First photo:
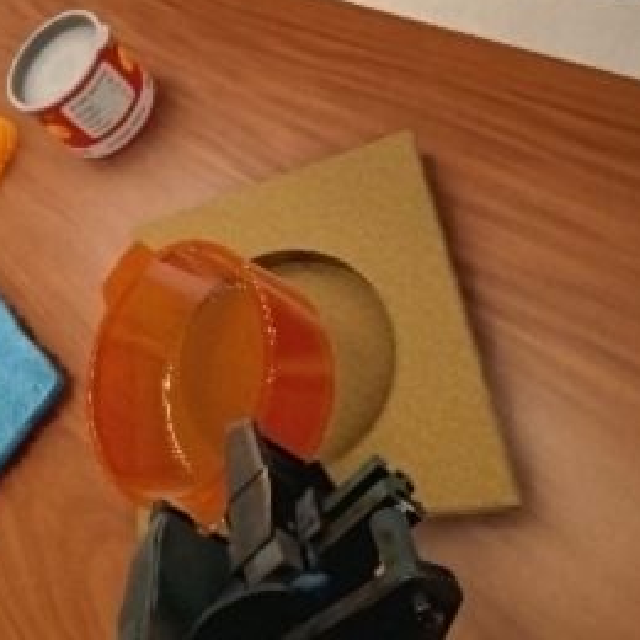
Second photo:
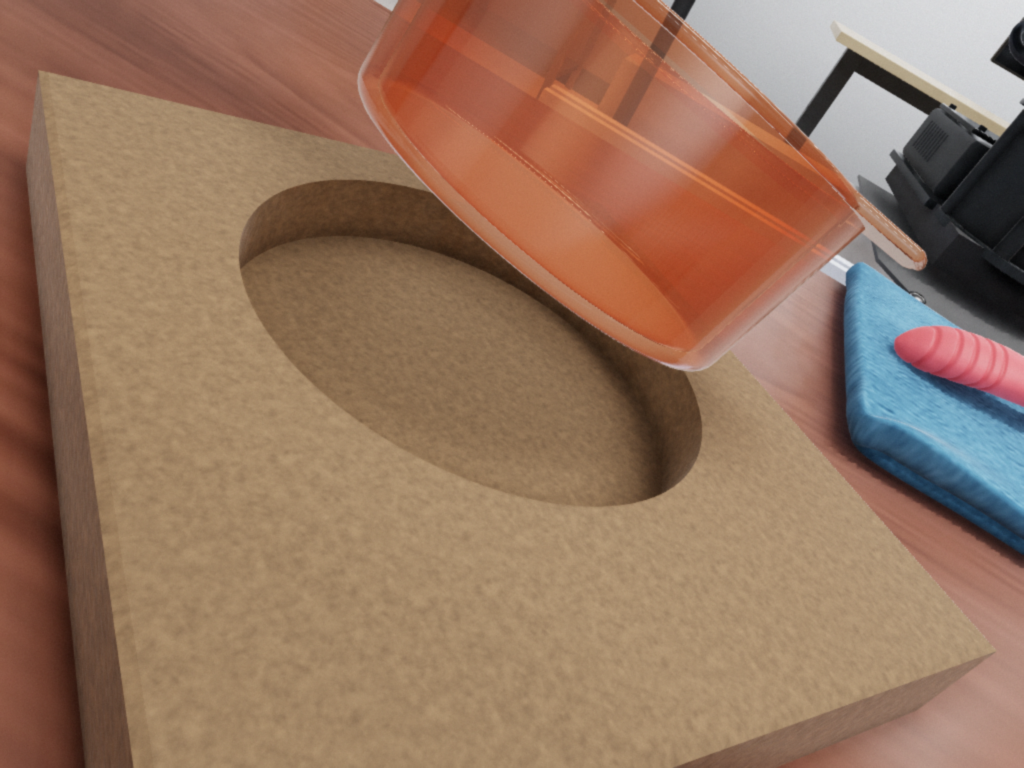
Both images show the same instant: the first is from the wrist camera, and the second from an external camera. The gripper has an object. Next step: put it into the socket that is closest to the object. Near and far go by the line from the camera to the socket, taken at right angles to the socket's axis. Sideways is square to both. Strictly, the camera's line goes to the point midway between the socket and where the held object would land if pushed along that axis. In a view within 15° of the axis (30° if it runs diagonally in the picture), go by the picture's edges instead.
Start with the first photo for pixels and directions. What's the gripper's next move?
Tilt the object's tail end 11 degrees toward the top of the picture and 11 degrees to the near side, pivoting on its leading end. Shift the object 16.2 mm toward the top of the picture. Then push it straight in.
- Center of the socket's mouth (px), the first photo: [277, 355]
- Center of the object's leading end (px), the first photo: [241, 384]
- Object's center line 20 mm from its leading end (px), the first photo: [203, 375]
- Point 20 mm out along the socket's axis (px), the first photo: [255, 340]
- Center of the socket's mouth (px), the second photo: [490, 317]
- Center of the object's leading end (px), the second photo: [537, 224]
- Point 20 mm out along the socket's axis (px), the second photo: [540, 222]
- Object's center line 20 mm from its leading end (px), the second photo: [608, 138]
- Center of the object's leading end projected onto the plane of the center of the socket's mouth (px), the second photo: [507, 281]
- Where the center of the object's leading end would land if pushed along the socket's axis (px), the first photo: [256, 392]
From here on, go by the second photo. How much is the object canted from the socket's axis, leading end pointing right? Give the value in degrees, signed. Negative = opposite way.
-11
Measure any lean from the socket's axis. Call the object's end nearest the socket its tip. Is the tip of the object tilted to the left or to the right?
The tip is tilted to the left.
